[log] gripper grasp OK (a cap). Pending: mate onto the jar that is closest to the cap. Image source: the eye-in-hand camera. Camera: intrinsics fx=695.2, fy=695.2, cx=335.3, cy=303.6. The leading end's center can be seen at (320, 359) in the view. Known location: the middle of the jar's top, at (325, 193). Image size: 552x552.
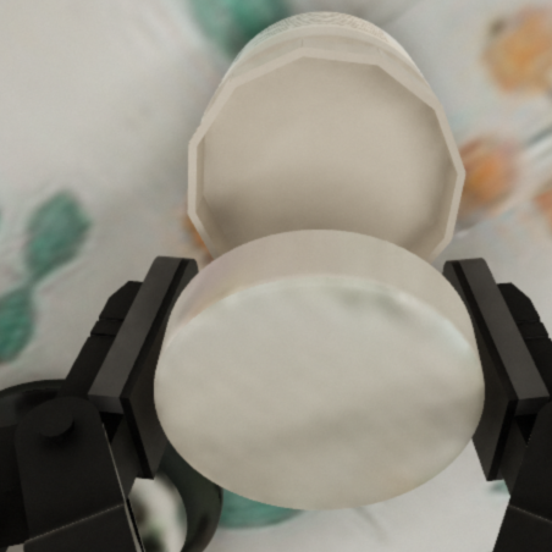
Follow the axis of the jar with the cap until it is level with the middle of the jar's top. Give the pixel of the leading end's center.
(320, 328)
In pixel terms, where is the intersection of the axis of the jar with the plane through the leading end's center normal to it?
(326, 216)
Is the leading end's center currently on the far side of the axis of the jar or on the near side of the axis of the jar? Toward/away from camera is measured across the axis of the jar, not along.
far side
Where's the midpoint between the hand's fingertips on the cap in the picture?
(320, 295)
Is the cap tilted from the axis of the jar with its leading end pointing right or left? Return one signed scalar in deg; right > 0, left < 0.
+0.8
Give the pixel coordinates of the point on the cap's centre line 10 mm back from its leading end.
(319, 399)
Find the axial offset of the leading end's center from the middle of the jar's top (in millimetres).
10.8 mm
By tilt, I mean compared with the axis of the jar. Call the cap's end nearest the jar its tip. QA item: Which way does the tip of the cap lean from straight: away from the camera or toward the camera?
The tip leans 8.7° toward the camera.
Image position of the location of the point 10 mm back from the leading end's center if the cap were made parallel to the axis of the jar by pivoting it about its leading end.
(320, 393)
